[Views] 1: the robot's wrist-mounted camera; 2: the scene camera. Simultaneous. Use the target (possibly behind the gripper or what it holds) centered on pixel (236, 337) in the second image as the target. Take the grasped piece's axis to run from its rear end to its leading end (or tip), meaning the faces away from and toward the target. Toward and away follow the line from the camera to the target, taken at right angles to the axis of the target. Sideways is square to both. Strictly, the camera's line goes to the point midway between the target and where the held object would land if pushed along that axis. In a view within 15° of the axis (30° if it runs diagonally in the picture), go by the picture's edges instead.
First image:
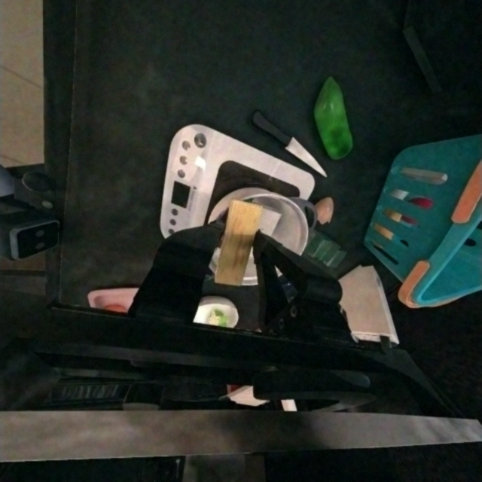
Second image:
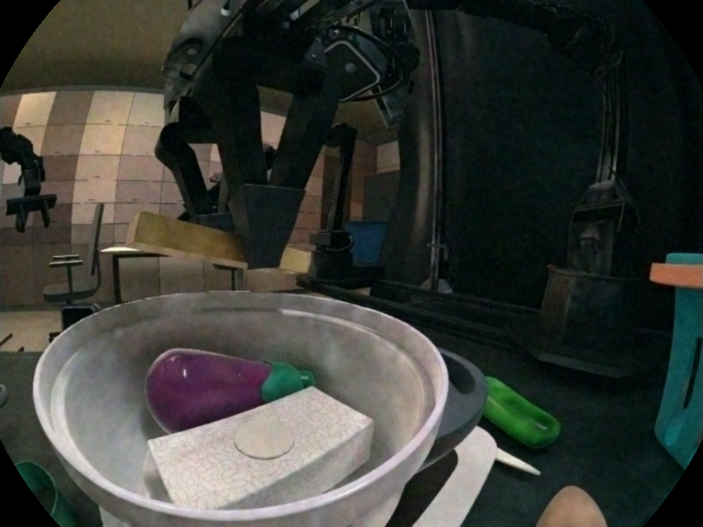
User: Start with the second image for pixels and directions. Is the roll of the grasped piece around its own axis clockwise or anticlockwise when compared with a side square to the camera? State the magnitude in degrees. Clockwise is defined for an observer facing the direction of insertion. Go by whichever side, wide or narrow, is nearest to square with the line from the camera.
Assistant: 27° anticlockwise
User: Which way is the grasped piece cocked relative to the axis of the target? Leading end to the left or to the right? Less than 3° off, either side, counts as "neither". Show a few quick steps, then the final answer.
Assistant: Leading end at [220, 262]
10 mm back along its center line: [224, 237]
If it were straight, that would be at [221, 236]
The difference has a component of 2.9 px to the right
At about 2.45 px/mm, that's 2.9 / 2.45 = 1.2 mm
Its rear end leans asin(1.2 / 10) = 7° that way, so its leading end points to the left
Answer: Left
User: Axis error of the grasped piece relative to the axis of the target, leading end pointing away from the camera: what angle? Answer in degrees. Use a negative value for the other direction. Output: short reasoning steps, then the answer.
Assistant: If it were straight, the grasped piece would be seen about 84° from end-on
It's seen about 95° from end-on
Its rear end leans 95 - 84 = 11° further from the camera, so its leading end points nearer to the camera
Answer: -11
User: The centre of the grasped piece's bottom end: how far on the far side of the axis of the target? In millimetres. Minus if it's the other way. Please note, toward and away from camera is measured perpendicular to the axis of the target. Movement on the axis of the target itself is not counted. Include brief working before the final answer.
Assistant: The second image: leading end at [220, 262], target at [236, 337]
The first image: leading end at [236, 243], target at [258, 247]
Let g be the gap along the axis, d the offset away from the second image's camera, and s the offset to the right in the second image
s ≈ -4.2 mm
In the second image it looks 29.6 mm out along the axis: 0.93 g + 0.37 d + 0.01 s = 29.6
In the first image it looks -12.2 mm out along the axis: 0.62 g - 0.73 d - 0.29 s = -12.2
Solving: g = 18.4 mm, d = 34.0 mm
Answer: 34.0
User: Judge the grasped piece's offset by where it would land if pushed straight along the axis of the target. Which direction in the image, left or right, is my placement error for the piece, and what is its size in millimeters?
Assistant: Left, 4.2 mm
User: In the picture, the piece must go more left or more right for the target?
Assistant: More right
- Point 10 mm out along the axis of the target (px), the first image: [261, 252]
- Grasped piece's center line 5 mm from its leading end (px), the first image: [236, 245]
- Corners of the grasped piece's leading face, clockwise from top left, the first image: [231, 197], [260, 204], [240, 280], [214, 277]
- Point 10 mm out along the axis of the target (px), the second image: [234, 304]
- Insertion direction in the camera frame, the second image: [-0.05, 0.99, 0.10]
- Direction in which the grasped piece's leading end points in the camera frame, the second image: [-0.07, 0.99, -0.13]
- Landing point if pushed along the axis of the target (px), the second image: [222, 307]
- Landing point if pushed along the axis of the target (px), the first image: [233, 233]
